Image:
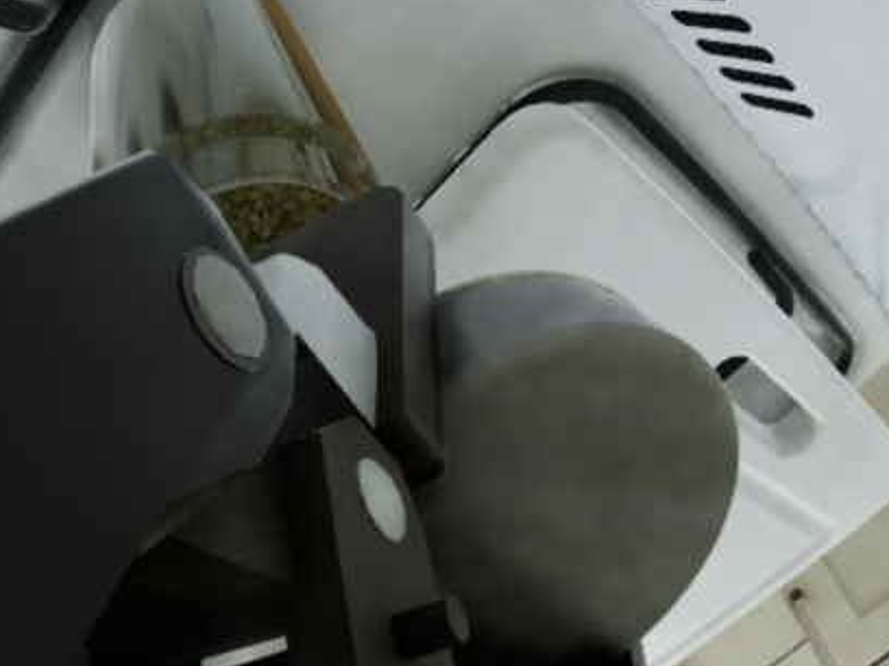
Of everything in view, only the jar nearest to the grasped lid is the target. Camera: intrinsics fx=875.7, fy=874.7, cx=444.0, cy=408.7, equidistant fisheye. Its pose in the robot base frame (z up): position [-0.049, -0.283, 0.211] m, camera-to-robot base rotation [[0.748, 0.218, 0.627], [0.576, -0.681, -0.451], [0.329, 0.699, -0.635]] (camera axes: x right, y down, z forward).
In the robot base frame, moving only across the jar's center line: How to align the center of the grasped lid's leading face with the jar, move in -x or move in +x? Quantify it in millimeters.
12.0 mm -x
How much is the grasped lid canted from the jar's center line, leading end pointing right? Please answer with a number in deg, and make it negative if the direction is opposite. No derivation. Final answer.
-8
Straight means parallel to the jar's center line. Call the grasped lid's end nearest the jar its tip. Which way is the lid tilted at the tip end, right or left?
Left
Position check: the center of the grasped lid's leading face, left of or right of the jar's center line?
right
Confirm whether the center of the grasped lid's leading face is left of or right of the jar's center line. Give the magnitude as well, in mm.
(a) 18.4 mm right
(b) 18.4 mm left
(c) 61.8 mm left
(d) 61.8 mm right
a
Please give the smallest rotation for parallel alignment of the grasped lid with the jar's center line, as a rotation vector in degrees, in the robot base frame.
[16, 6, 0]
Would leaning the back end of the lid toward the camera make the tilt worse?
Yes
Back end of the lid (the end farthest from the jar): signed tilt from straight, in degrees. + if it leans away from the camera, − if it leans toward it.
-15°
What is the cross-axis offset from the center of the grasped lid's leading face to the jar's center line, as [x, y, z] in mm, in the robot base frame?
[-12.0, -14.0, 0.0]
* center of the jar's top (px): (260, 300)
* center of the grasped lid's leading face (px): (495, 473)
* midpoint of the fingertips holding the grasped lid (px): (444, 393)
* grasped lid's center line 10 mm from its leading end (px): (540, 526)
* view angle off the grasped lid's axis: 43°
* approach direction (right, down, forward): [-0.33, -0.70, 0.64]
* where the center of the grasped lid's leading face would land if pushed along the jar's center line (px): (385, 250)
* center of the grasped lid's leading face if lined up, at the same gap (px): (333, 539)
